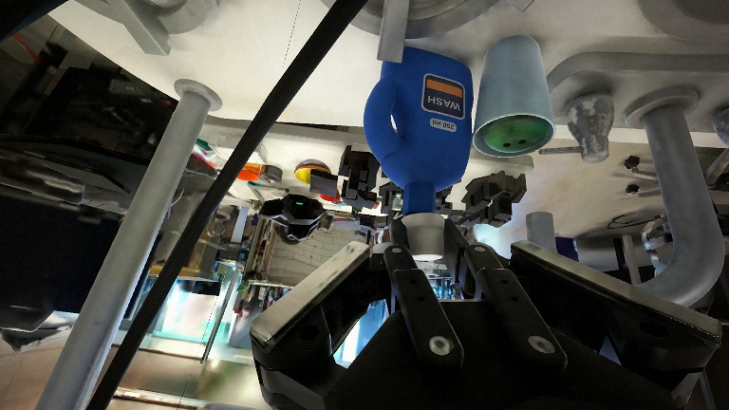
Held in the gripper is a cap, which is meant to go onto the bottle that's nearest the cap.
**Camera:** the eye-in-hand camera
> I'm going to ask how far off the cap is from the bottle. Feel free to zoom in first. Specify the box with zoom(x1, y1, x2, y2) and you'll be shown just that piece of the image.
zoom(360, 180, 460, 280)
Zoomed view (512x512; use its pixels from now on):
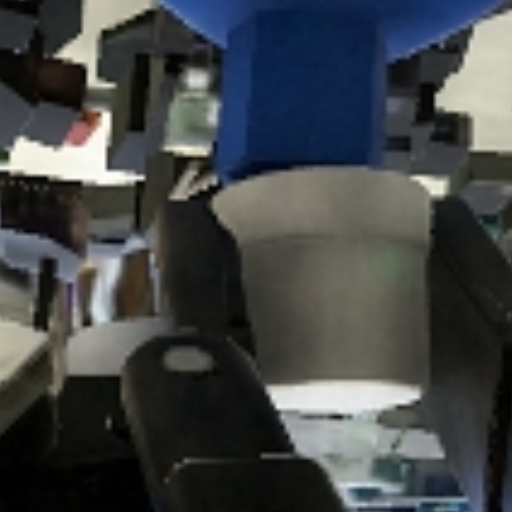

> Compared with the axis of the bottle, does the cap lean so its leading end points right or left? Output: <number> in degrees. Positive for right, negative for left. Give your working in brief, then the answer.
Leading end at (317, 200)
20 mm back along its center line: (329, 371)
If it were straight, that would be at (307, 370)
The difference has a component of 21.9 px right
At about 9.09 px/mm, that's 21.9 / 9.09 = 2.4 mm
Its rear end leans asin(2.4 / 20) = 7° that way, so its leading end points left
=> -7

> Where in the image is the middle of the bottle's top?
(297, 182)

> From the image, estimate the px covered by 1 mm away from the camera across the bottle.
2.7

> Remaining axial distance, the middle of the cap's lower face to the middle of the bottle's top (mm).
3.3 mm

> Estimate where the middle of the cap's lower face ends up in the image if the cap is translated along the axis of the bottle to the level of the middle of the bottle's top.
(319, 173)
